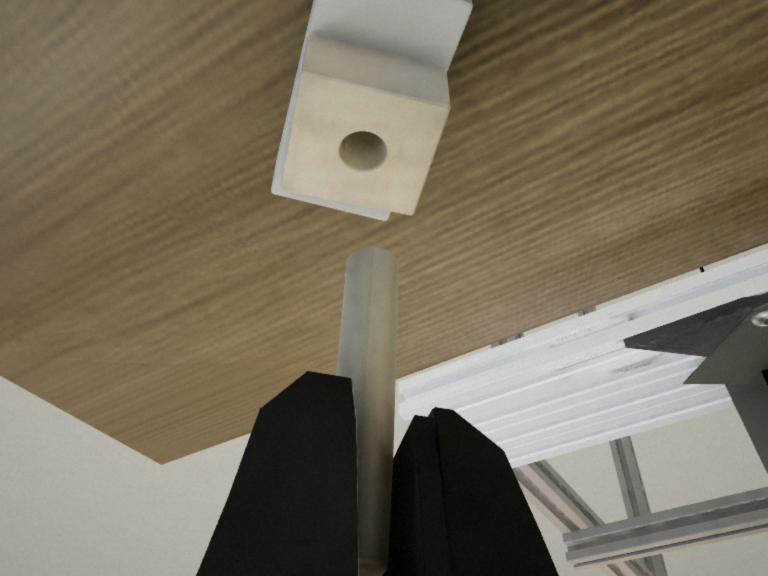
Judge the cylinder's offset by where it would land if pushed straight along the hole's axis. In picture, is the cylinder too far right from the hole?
Yes

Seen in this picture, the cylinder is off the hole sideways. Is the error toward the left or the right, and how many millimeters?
Toward the right, 2.6 mm

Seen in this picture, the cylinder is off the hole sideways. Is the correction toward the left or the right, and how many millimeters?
Toward the left, 2.6 mm

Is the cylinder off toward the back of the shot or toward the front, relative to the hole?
Toward the front

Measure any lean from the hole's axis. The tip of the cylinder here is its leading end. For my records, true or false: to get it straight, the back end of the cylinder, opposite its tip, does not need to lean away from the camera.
True

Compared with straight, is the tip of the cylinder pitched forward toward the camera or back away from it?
The tip is pitched forward toward the camera.

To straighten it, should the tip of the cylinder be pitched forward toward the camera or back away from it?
The tip should be pitched back away from the camera.
